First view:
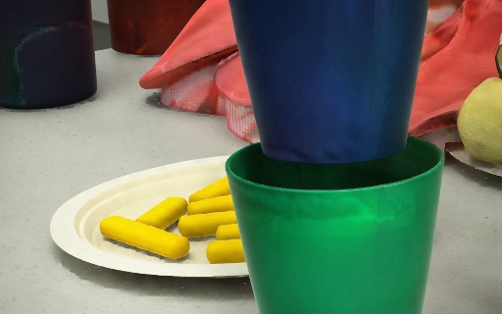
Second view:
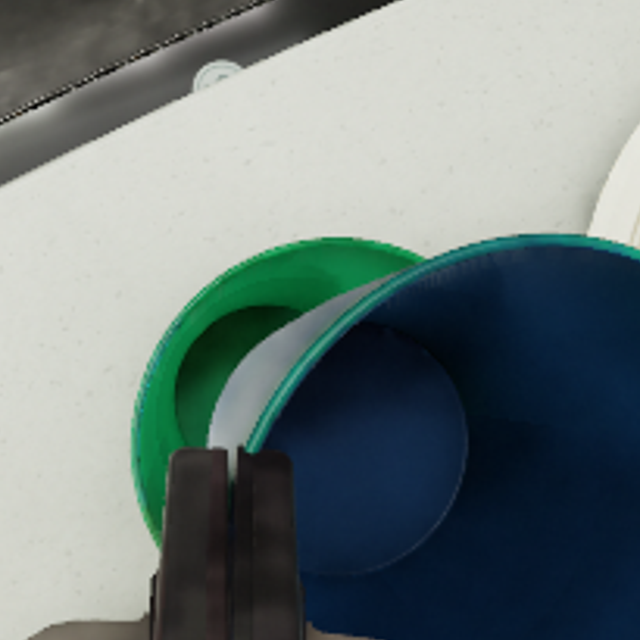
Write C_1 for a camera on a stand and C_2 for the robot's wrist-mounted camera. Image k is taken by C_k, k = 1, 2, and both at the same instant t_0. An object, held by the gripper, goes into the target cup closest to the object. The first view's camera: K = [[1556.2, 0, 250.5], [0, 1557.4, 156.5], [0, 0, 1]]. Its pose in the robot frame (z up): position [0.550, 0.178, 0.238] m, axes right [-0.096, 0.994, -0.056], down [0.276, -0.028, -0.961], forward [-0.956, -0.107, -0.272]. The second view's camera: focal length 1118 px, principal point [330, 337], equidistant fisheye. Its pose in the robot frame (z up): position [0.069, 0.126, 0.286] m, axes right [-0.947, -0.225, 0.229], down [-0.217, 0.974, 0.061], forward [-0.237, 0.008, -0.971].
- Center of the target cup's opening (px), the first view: [334, 158]
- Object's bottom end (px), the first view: [334, 148]
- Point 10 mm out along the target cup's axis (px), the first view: [333, 131]
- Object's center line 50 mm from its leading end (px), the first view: [329, 9]
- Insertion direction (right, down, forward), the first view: [0.06, 0.96, 0.27]
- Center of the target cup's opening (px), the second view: [340, 446]
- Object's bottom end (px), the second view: [342, 449]
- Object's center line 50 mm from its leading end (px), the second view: [443, 509]
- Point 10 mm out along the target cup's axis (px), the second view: [353, 454]
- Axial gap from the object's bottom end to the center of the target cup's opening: 3.6 mm
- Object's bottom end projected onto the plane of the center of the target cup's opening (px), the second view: [338, 446]
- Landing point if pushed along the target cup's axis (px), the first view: [334, 158]

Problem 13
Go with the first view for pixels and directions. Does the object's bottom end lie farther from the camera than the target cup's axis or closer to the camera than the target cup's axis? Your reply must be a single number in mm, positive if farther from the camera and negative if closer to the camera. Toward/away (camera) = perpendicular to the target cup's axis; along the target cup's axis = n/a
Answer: -0.3

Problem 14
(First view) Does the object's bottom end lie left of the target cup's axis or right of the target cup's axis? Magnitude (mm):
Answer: 0.0 mm

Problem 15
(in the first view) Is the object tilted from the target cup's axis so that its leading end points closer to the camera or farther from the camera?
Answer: Closer

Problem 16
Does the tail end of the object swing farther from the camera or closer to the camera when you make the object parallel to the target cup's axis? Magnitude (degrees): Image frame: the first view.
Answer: Closer, 3.1°
